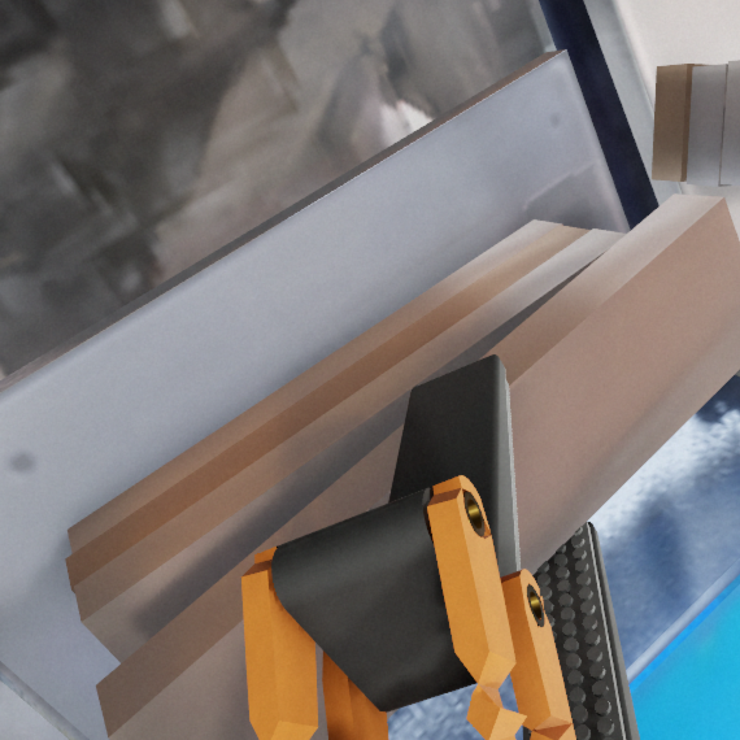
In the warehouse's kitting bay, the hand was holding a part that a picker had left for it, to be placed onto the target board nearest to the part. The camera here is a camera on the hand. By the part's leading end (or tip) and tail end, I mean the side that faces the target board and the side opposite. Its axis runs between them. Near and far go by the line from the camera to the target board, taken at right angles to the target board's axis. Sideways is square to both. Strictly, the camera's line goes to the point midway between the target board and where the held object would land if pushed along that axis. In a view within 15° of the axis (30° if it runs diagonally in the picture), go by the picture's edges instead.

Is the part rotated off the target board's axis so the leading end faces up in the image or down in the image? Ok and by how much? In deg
down, 1°

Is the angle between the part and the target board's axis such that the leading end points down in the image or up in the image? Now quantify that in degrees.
down, 1°

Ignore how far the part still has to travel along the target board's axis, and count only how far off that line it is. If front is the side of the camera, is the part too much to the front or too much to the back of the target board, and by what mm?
Too much to the front, 6.8 mm.

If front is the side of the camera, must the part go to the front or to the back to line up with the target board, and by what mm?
To the back, 6.8 mm.

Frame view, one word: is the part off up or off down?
up

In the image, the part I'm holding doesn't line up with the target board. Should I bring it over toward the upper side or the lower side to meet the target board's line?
lower

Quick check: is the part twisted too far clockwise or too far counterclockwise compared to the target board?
counterclockwise

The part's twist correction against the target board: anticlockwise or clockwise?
The twist correction is clockwise.
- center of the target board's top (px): (429, 464)
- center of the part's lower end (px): (471, 470)
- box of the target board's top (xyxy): [78, 232, 671, 738]
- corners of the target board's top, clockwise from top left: (78, 622), (630, 232), (671, 355), (191, 738)
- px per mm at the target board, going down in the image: 3.7
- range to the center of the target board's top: 22.2 cm
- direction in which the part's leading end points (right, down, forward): [-0.54, -0.22, 0.81]
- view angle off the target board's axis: 35°
